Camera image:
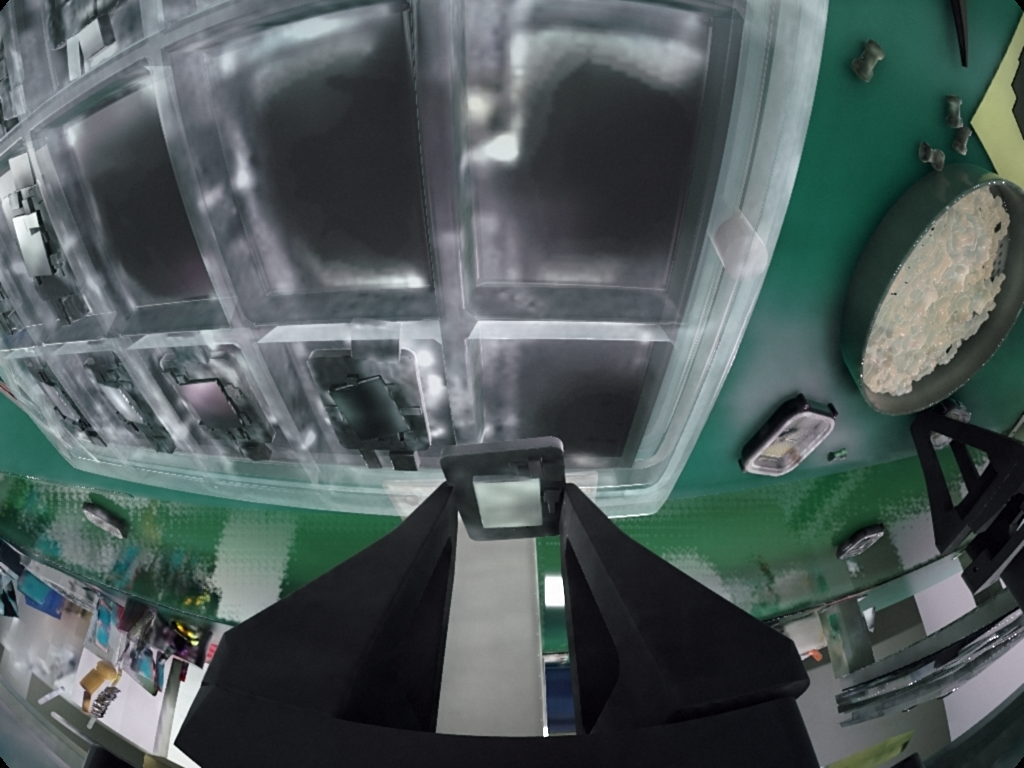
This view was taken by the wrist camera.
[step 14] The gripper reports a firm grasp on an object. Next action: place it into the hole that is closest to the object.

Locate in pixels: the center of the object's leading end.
x=510, y=491
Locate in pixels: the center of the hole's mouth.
x=563, y=437
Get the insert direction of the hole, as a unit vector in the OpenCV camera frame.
[-0.01, -0.69, 0.72]
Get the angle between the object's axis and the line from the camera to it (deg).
52.0°
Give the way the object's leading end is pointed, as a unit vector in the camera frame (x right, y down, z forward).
[0.00, -0.62, 0.79]
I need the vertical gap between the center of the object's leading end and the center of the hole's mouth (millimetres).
10 mm
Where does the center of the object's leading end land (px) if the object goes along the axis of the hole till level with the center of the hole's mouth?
x=510, y=459
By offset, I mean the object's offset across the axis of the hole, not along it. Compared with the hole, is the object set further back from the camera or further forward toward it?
Further back
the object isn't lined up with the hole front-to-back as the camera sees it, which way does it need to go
forward, toward the camera
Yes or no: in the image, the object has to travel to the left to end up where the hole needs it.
No
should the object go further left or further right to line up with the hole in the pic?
further right
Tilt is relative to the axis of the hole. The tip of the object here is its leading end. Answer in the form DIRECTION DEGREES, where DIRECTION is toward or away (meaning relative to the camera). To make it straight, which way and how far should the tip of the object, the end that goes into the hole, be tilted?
toward 5.9
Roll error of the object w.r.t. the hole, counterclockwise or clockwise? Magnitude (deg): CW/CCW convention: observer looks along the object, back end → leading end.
counterclockwise, 8.8°
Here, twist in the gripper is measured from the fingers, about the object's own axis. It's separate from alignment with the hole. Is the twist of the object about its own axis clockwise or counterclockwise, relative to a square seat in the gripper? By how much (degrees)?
counterclockwise, 9.0°
